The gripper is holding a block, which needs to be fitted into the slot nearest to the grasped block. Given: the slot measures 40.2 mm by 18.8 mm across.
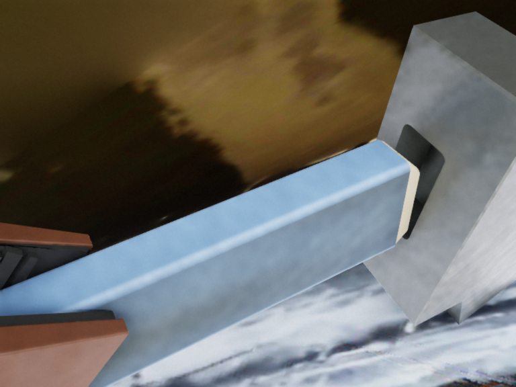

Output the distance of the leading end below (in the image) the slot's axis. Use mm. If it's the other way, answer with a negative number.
0.6
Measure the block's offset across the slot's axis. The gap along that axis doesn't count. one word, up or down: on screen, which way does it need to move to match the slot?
up
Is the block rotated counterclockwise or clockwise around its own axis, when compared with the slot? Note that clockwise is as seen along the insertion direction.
counterclockwise
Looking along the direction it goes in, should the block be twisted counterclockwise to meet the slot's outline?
No.
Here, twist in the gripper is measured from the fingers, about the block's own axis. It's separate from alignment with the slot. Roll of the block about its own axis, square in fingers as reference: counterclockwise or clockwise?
counterclockwise
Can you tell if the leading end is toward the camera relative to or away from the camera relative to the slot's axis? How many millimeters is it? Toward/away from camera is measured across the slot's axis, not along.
2.0 mm away
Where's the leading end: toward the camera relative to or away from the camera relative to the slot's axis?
away
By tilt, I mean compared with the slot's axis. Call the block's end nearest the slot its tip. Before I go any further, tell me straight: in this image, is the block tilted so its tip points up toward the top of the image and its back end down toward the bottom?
Yes
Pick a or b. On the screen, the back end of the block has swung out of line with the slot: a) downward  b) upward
a
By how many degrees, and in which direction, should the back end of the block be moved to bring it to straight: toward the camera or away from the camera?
4°, toward the camera
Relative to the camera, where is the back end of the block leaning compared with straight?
Away from the camera
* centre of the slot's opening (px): [406, 185]
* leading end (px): [397, 190]
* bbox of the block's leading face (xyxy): [378, 140, 421, 236]
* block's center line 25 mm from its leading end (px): [335, 217]
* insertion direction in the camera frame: [0.88, -0.30, 0.37]
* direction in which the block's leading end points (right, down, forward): [0.88, -0.36, 0.31]
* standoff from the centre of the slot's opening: 2.5 mm
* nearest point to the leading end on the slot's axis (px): [400, 187]
